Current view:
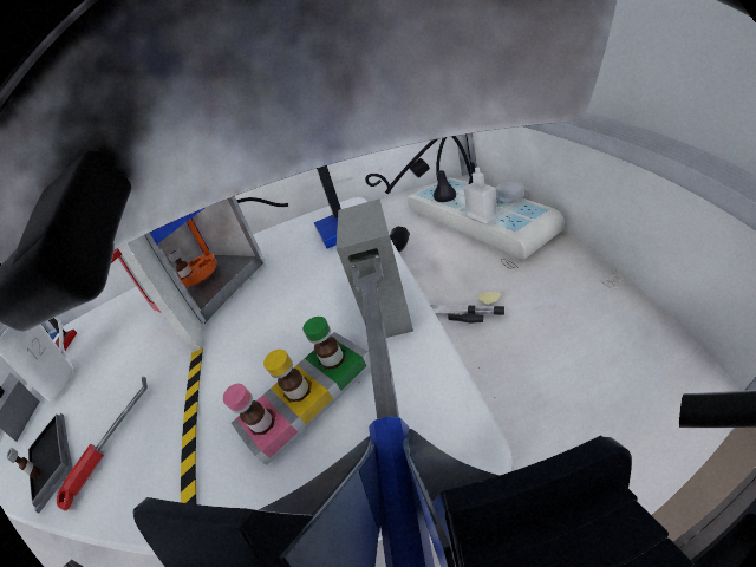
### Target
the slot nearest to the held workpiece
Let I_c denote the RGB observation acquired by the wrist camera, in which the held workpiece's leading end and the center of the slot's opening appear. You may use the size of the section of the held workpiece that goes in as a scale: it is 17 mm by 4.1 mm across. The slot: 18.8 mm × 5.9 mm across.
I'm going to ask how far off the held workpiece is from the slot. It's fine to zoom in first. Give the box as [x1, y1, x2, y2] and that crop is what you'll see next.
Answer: [290, 230, 410, 350]
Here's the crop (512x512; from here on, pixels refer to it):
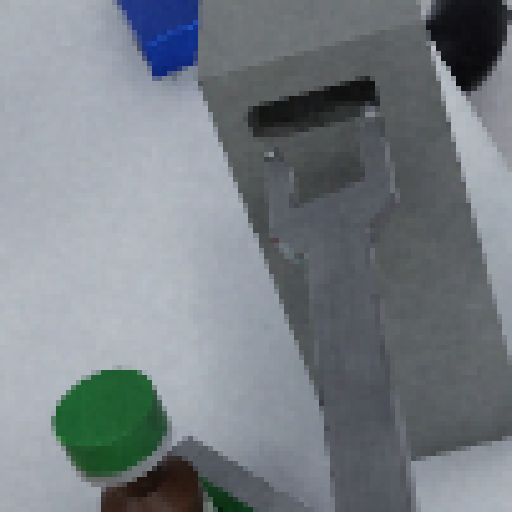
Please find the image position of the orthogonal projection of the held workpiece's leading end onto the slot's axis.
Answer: (317, 145)
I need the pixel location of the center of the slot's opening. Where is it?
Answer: (313, 110)
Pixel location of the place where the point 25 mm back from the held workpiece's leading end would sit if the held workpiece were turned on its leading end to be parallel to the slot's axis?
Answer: (332, 243)
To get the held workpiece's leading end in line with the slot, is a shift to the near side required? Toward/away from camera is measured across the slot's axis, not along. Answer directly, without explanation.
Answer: no
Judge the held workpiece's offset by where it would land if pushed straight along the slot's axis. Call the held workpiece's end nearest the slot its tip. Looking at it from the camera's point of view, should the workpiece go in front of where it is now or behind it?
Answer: behind
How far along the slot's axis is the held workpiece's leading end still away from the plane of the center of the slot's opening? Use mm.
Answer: 9 mm
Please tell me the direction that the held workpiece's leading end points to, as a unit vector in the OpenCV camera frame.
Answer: [-0.11, -0.65, 0.75]
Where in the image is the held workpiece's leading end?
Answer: (321, 131)
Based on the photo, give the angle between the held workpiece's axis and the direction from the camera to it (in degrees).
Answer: 37
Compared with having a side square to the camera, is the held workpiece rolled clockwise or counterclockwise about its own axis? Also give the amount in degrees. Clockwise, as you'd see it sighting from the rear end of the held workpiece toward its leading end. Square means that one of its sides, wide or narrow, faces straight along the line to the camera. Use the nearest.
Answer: 18° counterclockwise
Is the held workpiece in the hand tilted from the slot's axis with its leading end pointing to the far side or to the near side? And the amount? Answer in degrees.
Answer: 5° to the near side
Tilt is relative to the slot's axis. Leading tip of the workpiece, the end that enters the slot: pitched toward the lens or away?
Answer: Toward the lens
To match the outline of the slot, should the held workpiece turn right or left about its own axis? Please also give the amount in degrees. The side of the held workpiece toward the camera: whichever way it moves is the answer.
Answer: 9° right
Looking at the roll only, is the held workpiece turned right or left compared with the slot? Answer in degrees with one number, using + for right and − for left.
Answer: -9
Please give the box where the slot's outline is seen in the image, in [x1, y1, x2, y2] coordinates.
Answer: [246, 78, 378, 139]
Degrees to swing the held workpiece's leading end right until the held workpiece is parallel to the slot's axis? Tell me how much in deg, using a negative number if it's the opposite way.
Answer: 1
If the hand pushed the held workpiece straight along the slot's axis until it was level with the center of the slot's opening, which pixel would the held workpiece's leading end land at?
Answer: (317, 95)
